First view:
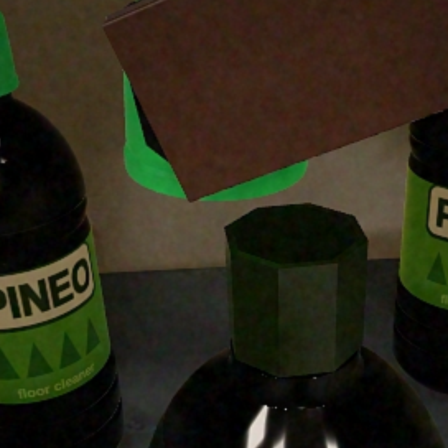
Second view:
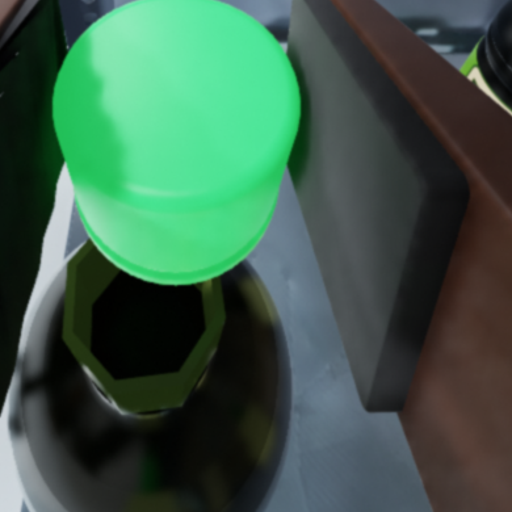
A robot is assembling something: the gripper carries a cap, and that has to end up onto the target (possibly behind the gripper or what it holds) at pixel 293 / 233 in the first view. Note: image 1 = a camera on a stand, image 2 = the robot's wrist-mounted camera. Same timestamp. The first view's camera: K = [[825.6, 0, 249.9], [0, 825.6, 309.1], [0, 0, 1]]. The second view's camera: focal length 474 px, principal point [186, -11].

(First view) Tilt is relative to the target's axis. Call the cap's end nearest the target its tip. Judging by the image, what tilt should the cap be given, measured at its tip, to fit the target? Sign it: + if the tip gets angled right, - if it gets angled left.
3°

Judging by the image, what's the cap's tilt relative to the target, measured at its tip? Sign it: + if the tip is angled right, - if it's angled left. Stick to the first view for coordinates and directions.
-3°

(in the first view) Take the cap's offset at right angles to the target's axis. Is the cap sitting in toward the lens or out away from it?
out

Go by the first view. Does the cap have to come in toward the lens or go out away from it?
in

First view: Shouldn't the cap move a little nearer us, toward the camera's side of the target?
Yes

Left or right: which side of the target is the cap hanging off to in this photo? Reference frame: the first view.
left

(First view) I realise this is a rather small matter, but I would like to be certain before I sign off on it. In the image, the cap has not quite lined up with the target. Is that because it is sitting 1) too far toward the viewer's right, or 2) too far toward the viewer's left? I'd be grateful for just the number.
2
